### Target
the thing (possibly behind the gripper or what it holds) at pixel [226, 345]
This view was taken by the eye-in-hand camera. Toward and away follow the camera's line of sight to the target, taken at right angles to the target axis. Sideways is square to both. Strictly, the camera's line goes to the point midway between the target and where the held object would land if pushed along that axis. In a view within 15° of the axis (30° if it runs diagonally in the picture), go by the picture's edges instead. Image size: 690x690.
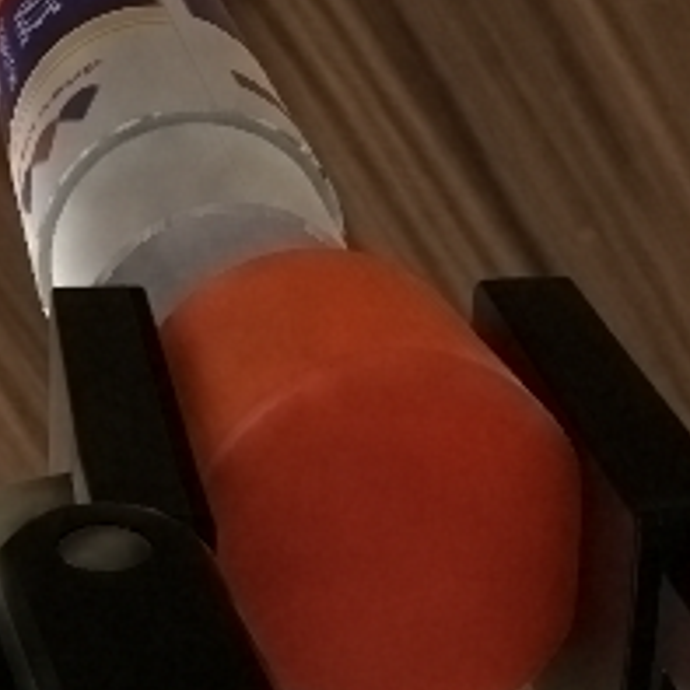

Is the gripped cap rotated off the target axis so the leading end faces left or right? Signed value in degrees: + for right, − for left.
-3

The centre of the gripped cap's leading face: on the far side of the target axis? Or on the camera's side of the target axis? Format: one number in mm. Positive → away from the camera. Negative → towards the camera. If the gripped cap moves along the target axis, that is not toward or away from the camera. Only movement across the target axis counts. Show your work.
Leading end at (306, 426), target at (226, 345)
Gap along the axis ≈ 14.2 mm
Pushed straight on, it lands at (271, 348)
Its miss has a component of 19.7 px away from the camera
Scale that way ≈ 11.63 px/mm
Offset = 19.7 / 11.63 = 1.7 mm
Final answer: 1.7

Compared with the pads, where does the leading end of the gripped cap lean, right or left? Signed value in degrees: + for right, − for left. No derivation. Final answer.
-1

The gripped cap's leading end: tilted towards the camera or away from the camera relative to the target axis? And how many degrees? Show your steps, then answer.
If it were straight, the gripped cap would be seen about 28° from end-on
It's seen about 22° from end-on
Its back end leans 28 - 22 = 6° towards the camera, so its leading end points away from the camera
Final answer: away, 6°

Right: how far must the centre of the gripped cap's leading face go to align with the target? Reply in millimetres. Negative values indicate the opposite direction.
-3.1

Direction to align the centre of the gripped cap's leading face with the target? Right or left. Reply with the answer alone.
left

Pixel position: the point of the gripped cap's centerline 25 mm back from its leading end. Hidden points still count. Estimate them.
(388, 555)

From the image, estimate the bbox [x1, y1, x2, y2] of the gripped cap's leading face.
[122, 246, 487, 599]

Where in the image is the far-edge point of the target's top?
(280, 470)

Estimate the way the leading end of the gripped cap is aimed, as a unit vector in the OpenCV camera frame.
[-0.08, -0.25, 0.96]

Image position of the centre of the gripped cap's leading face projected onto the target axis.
(257, 423)
